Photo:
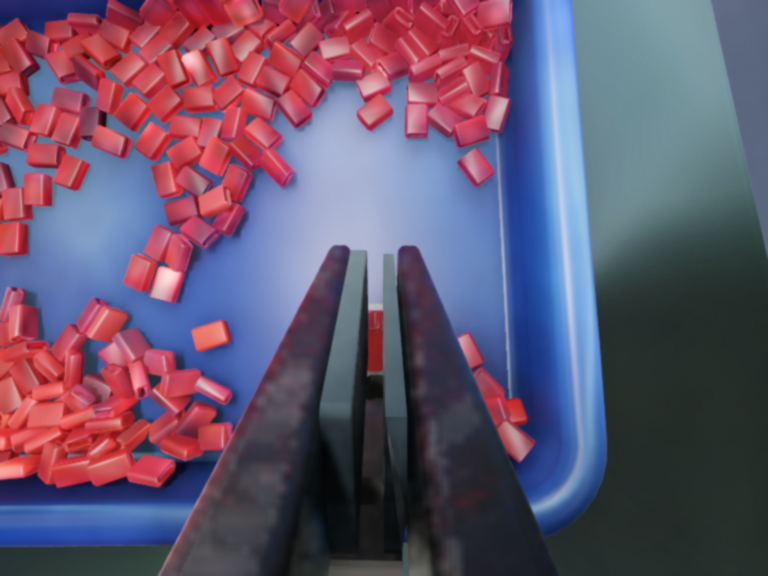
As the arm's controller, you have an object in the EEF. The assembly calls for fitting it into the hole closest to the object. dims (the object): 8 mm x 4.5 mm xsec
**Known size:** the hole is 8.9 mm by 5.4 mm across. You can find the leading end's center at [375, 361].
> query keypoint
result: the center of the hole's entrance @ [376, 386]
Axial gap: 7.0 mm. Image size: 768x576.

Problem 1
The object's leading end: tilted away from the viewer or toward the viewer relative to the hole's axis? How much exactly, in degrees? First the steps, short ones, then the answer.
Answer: If it were straight, the object would be seen about 56° from end-on
It's seen about 47° from end-on
Its tail end leans 56 - 47 = 9° toward the viewer, so its leading end points away from the viewer
Answer: away, 9°
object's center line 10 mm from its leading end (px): [374, 324]
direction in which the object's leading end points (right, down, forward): [0.00, 0.84, 0.54]
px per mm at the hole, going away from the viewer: 2.8
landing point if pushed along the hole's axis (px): [376, 387]
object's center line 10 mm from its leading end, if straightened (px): [374, 320]
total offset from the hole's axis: 0.1 mm
